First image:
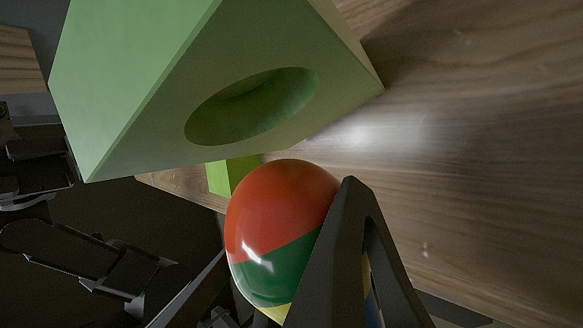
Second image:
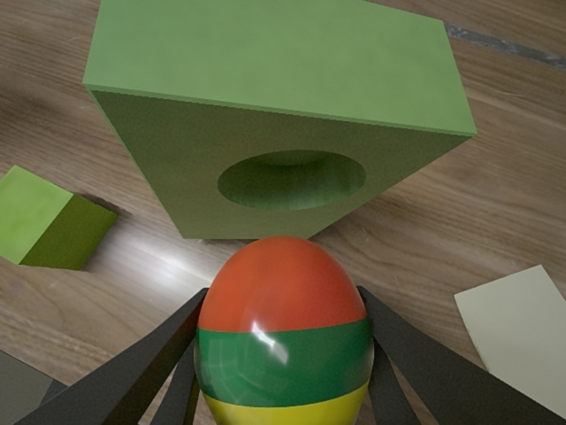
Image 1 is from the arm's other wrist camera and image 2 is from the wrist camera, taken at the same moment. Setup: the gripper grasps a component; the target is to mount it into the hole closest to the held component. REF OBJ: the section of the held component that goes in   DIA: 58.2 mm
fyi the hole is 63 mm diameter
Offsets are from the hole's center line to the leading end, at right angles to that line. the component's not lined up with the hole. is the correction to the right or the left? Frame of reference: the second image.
to the right

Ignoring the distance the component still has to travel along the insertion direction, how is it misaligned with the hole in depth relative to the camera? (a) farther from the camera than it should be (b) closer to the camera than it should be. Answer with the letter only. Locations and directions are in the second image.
b
